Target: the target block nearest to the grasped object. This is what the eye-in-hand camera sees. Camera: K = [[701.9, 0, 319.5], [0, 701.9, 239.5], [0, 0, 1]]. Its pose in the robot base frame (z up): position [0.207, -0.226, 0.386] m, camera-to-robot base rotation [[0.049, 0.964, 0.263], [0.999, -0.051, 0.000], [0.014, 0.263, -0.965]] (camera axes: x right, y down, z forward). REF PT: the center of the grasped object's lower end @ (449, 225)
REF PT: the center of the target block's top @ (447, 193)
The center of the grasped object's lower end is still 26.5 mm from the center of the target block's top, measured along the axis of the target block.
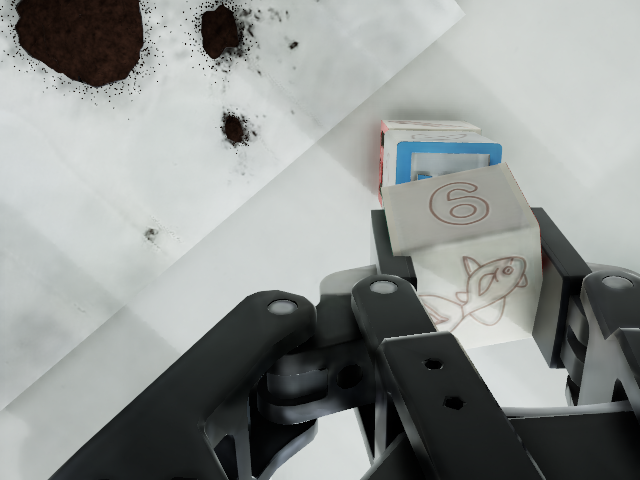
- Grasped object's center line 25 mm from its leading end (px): (469, 284)
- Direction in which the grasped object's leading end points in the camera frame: [-0.02, -0.53, 0.85]
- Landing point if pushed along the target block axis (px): (431, 203)
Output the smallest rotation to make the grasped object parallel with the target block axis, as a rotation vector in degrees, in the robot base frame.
[-1, -17, 0]
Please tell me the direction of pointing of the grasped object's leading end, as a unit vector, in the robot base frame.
[-0.29, 0.01, -0.96]
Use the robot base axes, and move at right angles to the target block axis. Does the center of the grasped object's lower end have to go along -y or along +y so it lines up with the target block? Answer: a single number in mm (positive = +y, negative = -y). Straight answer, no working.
+4
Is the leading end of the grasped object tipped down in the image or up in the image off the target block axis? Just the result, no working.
Up
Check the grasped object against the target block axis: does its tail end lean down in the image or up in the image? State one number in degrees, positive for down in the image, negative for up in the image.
+17
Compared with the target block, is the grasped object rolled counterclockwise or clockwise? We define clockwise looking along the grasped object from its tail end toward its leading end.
Counterclockwise
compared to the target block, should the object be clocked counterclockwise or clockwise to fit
clockwise
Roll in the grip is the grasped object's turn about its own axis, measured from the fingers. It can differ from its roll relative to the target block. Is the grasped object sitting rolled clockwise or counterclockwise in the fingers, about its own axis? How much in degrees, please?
Counterclockwise, 11°
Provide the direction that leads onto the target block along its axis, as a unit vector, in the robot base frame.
[0.00, 0.00, -1.00]
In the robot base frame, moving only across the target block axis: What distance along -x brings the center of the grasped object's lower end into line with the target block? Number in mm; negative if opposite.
+3
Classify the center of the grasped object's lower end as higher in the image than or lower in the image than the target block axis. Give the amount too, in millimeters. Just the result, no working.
Lower, 3 mm
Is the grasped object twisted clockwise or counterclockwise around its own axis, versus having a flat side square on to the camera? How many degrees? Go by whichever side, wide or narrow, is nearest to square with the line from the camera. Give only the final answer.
Clockwise, 9°
